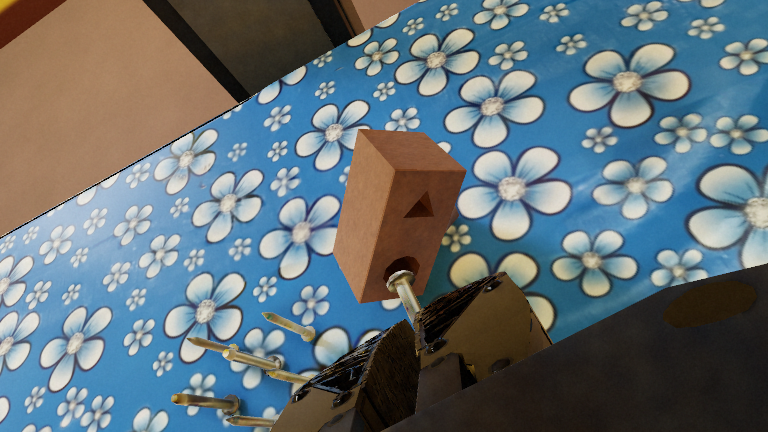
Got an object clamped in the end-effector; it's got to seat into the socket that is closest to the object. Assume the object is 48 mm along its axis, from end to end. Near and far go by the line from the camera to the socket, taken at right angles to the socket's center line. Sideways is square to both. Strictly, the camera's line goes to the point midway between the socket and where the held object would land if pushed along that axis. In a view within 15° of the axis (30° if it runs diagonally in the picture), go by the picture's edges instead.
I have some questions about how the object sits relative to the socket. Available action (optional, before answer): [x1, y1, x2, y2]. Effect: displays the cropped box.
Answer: [330, 210, 460, 340]
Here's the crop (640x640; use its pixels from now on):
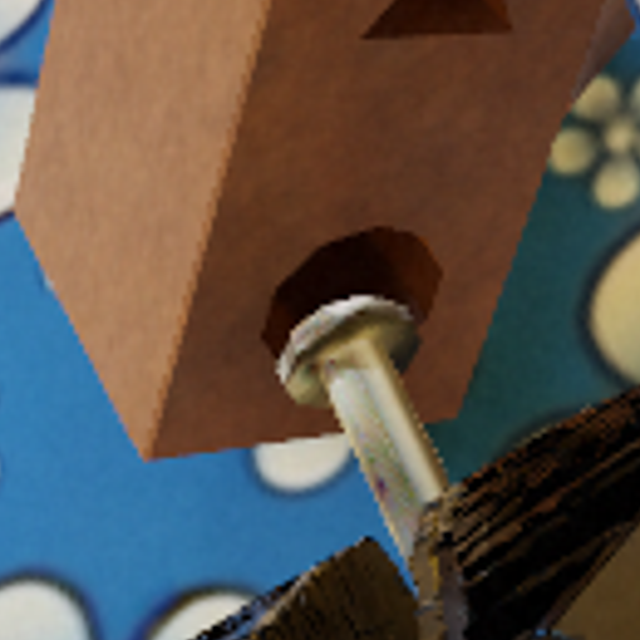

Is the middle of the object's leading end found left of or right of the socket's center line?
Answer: left

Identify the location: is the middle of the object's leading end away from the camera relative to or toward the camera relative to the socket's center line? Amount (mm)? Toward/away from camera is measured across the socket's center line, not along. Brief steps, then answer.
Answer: Leading end at (337, 328), socket at (353, 304)
Gap along the axis ≈ 6.7 mm
Pushed straight in, it lands at (302, 274)
Its miss has a component of 52.8 px toward the camera
Scale that way ≈ 7.98 px/mm
Offset = 52.8 / 7.98 = 6.6 mm
=> toward, 6.6 mm

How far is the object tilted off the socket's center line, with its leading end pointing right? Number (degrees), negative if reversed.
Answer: 7

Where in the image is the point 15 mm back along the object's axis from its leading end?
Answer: (409, 483)

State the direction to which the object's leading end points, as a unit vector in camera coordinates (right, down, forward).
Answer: [-0.34, -0.68, 0.65]

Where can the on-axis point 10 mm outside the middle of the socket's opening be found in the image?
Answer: (407, 384)

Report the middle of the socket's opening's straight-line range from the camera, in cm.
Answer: 18.4 cm

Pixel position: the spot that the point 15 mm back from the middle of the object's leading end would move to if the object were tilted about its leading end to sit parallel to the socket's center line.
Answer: (423, 459)
